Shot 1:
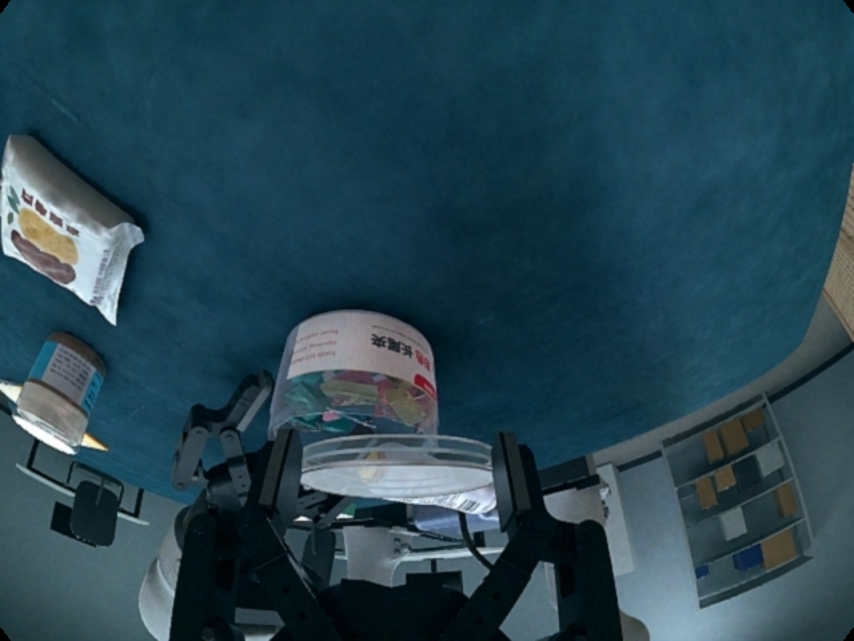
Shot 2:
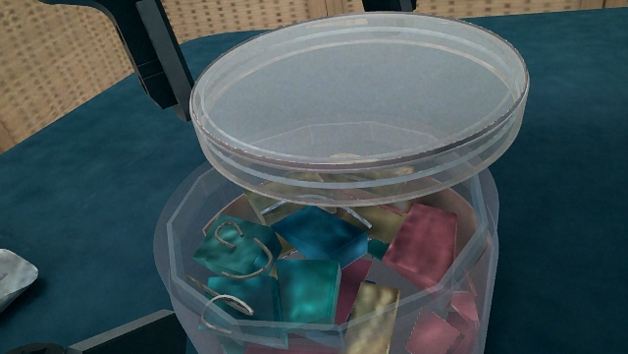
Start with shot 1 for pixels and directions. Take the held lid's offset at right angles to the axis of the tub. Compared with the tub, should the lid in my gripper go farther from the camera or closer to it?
It should go farther from the camera.

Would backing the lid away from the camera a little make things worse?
No

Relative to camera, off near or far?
Near

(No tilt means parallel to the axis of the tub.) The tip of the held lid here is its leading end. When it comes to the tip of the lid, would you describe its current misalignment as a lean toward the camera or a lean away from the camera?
Toward

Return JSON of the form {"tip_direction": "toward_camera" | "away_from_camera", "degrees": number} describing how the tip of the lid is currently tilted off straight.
{"tip_direction": "toward_camera", "degrees": 4.7}

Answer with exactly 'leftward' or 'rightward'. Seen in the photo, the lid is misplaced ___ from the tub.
rightward
